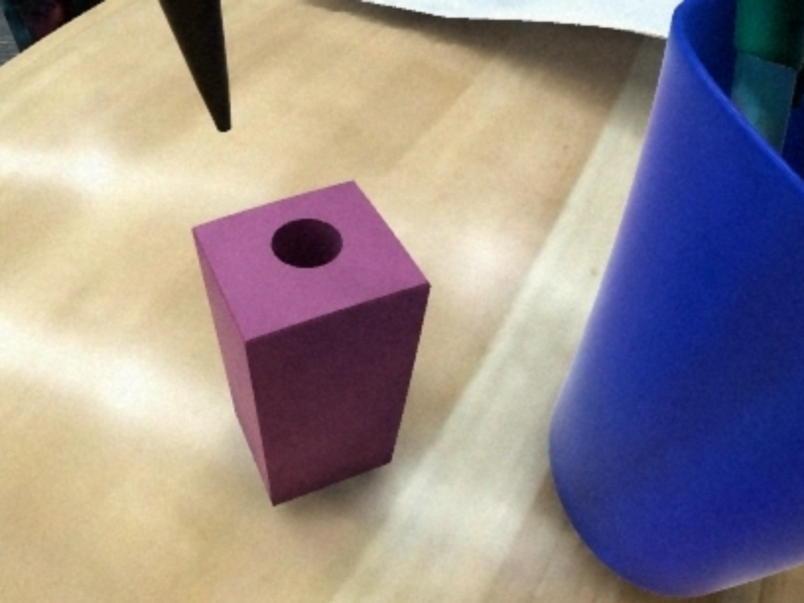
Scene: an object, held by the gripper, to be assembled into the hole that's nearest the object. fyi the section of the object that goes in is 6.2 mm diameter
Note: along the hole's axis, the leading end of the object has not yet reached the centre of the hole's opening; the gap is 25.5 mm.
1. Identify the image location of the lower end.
x=224, y=127

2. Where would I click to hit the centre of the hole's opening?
x=306, y=242

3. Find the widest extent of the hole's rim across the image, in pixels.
72

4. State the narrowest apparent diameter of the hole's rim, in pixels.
49

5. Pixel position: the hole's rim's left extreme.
x=270, y=245

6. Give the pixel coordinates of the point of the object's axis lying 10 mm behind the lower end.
x=205, y=55

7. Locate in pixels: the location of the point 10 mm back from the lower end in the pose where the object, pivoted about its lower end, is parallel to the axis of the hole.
x=211, y=50

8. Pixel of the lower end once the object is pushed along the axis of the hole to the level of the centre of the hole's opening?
x=248, y=278

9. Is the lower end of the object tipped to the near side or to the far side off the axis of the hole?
far side

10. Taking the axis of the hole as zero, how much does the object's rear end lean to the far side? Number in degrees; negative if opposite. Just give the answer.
-6

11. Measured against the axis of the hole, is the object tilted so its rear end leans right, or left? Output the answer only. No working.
left

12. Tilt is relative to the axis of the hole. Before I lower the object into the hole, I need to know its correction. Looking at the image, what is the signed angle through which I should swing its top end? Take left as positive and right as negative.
-4°

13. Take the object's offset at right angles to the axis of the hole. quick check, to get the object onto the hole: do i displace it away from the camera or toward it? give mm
away from the camera, 6 mm

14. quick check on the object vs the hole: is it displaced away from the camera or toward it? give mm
toward the camera, 6 mm
